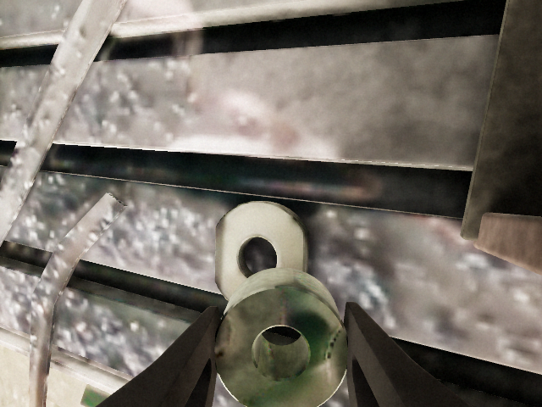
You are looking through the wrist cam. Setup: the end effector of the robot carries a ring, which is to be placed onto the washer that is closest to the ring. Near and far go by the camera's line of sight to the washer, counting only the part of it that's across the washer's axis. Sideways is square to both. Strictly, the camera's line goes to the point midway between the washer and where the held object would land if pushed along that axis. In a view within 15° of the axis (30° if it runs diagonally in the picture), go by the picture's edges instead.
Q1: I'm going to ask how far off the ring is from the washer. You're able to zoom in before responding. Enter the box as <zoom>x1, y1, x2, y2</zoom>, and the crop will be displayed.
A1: <zoom>170, 97, 480, 407</zoom>
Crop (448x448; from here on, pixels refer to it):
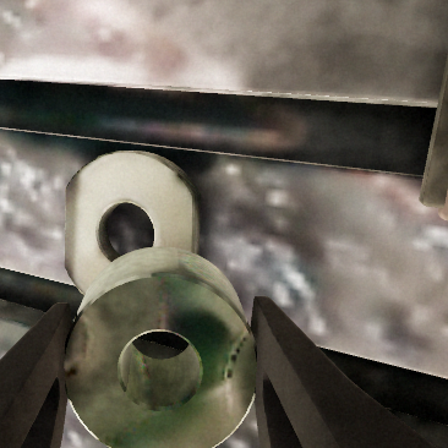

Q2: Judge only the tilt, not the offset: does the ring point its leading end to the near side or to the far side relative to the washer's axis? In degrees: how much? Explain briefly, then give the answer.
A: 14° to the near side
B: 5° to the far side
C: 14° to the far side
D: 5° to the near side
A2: Leading end at (160, 326)
20 mm back along its center line: (159, 368)
If it were straight, that would be at (125, 357)
The difference has a component of 21.4 px to the near side
At about 4.24 px/mm, that's 21.4 / 4.24 = 5.0 mm
Its back end leans asin(5.0 / 20) = 14° that way, so its leading end points to the far side
So: C

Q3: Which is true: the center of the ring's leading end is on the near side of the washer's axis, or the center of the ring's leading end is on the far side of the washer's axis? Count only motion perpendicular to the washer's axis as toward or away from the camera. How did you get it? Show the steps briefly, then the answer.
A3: Leading end at (160, 326), washer at (124, 233)
Gap along the axis ≈ 12.0 mm
Pushed straight on, it lands at (177, 312)
Its miss has a component of 8.2 px to the near side
Scale that way ≈ 3.32 px/mm
Offset = 8.2 / 3.32 = 2.5 mm
So: near side
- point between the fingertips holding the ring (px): (160, 321)
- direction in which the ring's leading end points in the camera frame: [0.04, -0.09, 1.00]
